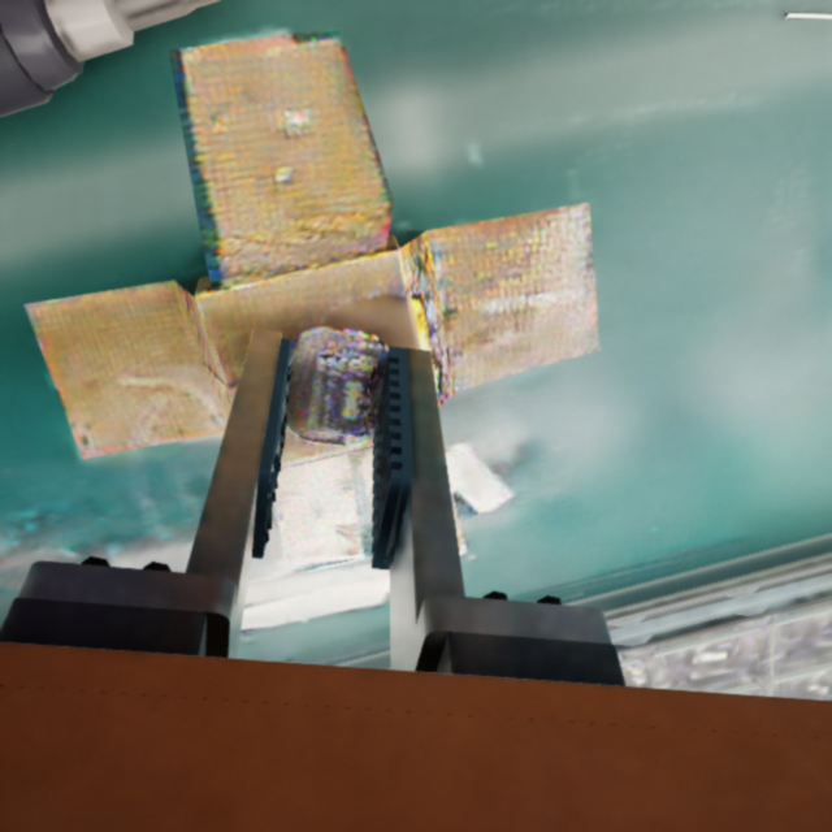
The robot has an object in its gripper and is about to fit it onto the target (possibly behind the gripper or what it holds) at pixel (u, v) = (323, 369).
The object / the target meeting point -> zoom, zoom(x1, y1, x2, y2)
zoom(50, 90, 540, 580)
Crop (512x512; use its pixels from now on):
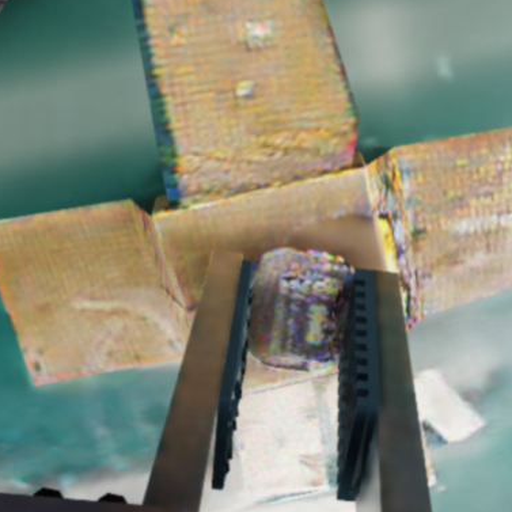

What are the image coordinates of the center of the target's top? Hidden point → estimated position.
[286, 292]

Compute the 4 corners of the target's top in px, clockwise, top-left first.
[147, 213], [368, 163], [407, 360], [215, 405]

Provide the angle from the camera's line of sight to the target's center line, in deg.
26°

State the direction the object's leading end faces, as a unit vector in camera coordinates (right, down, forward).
[-0.06, -0.53, 0.84]

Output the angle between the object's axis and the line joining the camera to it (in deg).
30°

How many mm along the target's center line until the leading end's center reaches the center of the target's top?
10.0 mm

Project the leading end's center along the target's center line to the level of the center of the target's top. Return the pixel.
[297, 290]

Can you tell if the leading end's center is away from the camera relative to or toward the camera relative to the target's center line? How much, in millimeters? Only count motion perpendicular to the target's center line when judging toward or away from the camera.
Toward, 0.2 mm

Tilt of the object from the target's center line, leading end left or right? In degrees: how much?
Right, 5°

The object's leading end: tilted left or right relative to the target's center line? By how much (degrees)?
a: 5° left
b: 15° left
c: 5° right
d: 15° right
c

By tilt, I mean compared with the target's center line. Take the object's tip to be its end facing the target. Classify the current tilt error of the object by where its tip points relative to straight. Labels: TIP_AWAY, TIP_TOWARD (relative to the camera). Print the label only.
TIP_TOWARD

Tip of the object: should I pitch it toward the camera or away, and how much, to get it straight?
Away, 2°

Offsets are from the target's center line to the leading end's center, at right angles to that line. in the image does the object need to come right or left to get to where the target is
left

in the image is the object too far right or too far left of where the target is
too far right

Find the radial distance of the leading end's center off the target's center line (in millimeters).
2.4 mm
